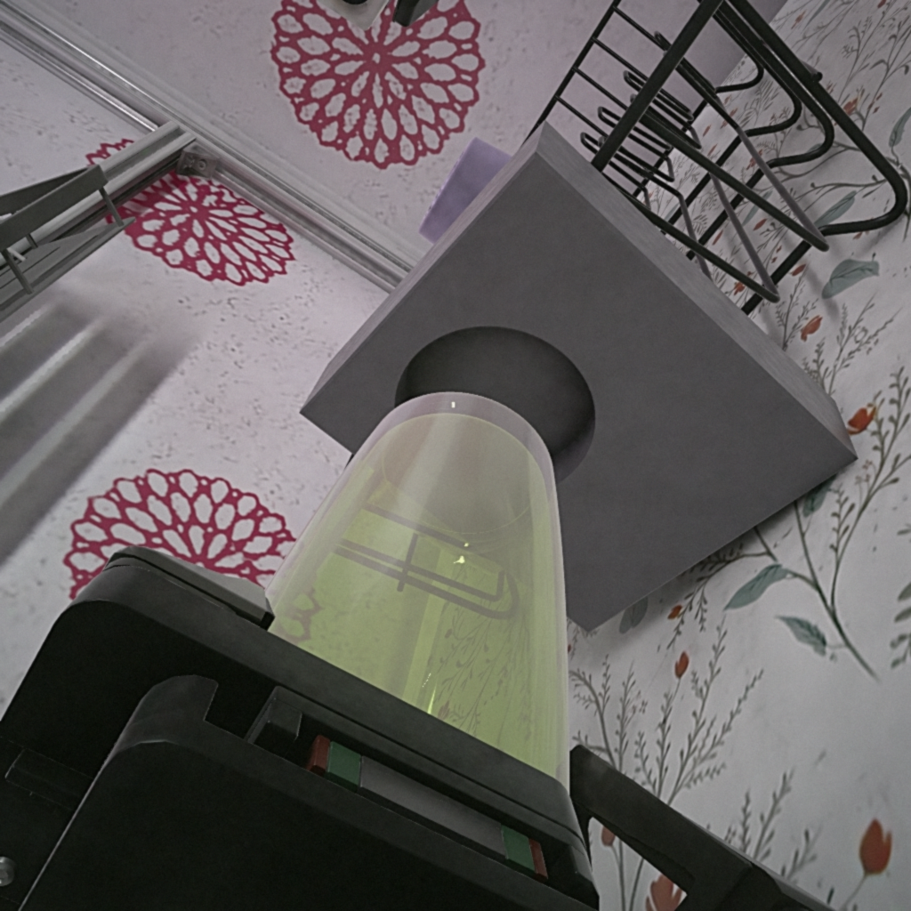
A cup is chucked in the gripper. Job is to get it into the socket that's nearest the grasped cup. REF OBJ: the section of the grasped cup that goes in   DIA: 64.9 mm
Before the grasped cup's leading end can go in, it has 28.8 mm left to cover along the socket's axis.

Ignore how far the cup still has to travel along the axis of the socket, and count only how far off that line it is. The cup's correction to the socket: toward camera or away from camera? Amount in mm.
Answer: Toward camera, 3.7 mm.
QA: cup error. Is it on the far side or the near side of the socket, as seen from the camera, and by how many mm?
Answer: Far side, 3.7 mm
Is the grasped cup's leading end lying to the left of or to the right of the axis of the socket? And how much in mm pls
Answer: Left, 6.6 mm
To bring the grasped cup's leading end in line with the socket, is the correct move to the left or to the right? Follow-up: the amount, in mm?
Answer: Right, 6.6 mm
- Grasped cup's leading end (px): (459, 470)
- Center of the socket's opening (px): (493, 418)
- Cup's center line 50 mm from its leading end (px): (431, 577)
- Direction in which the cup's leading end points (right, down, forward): [0.16, -0.57, 0.81]
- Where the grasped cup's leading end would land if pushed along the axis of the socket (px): (472, 422)
